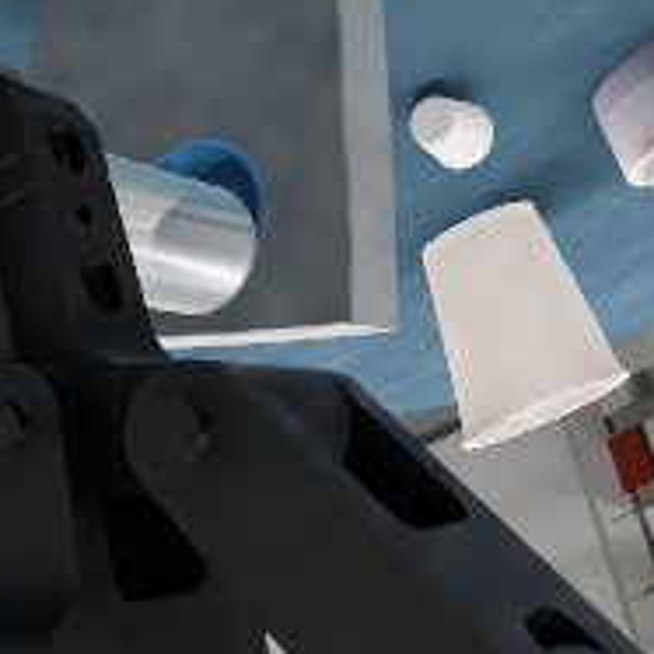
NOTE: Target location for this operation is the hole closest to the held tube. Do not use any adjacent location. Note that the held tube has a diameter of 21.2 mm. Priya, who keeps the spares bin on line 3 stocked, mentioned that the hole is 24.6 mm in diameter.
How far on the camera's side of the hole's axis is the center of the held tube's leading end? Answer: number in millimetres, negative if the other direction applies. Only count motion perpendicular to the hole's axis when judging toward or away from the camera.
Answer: 8.5
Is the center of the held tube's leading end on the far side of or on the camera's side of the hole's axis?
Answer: camera's side
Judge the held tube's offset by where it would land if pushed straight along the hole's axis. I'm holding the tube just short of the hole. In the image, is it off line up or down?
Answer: down
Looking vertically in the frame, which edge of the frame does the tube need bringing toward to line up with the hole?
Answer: The top edge
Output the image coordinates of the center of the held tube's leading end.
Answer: x=200, y=250
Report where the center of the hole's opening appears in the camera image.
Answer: x=196, y=214
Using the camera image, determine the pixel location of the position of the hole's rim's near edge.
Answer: x=256, y=227
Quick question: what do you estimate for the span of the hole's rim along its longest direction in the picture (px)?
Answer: 144 px
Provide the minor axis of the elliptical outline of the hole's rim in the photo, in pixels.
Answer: 117 px
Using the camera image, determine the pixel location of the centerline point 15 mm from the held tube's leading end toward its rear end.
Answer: x=147, y=238
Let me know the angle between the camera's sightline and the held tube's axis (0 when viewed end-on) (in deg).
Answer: 33 deg
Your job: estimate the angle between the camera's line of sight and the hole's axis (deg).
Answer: 34 deg
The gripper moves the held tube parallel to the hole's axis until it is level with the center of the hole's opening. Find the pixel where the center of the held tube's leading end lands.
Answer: x=228, y=256
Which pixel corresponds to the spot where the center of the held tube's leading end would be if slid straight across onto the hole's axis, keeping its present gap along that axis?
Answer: x=168, y=206
